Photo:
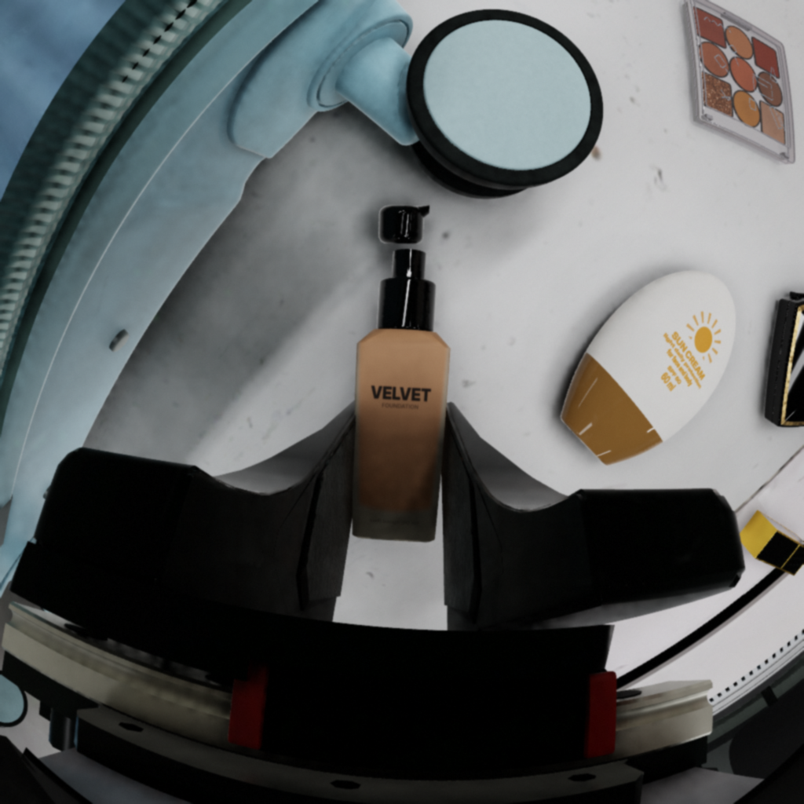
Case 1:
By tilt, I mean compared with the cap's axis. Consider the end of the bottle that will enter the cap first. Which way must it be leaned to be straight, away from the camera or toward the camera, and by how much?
Toward the camera, 16.0°
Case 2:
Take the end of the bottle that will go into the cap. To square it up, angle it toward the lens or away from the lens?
Toward the lens
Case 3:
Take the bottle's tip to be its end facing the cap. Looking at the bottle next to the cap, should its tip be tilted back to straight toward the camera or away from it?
Its tip should be tilted back toward the camera.
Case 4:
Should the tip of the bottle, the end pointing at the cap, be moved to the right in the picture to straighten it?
No
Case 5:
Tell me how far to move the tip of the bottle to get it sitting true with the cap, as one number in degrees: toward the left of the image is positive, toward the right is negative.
1.6°
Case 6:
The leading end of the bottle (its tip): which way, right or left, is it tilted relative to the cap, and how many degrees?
Right, 1.6°
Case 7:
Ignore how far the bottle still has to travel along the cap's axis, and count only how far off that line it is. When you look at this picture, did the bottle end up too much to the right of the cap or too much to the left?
right
